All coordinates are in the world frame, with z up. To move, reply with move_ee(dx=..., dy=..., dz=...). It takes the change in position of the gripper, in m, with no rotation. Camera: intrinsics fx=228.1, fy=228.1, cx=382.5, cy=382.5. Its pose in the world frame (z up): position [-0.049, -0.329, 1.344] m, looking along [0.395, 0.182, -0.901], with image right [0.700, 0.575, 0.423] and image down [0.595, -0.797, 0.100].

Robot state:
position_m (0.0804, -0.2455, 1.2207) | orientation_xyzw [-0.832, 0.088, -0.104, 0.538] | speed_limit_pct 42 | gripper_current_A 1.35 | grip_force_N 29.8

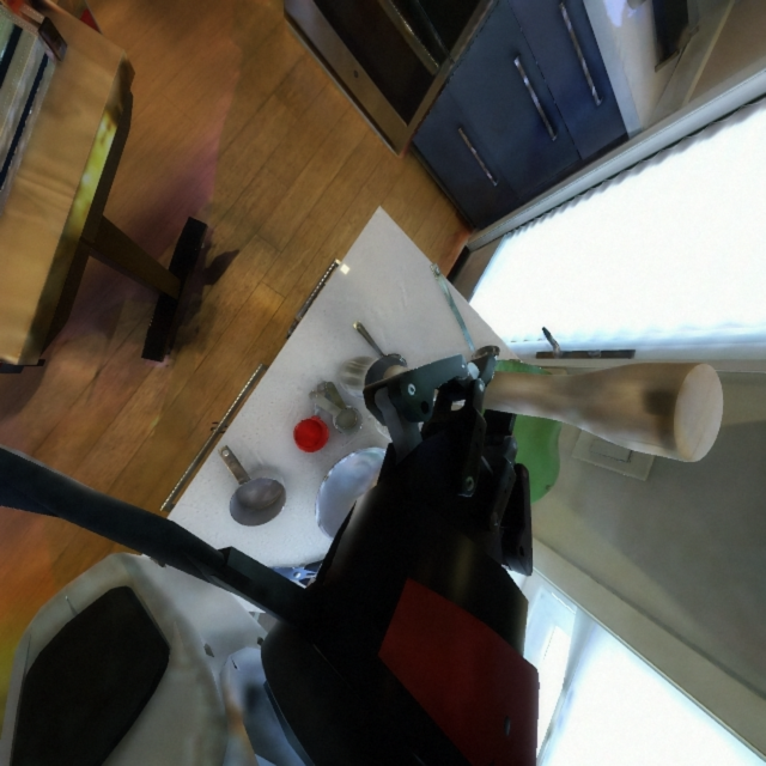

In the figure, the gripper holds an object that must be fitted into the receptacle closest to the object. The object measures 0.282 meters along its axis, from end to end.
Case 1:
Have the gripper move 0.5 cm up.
move_ee(dx=0.0000, dy=0.0000, dz=0.0050)
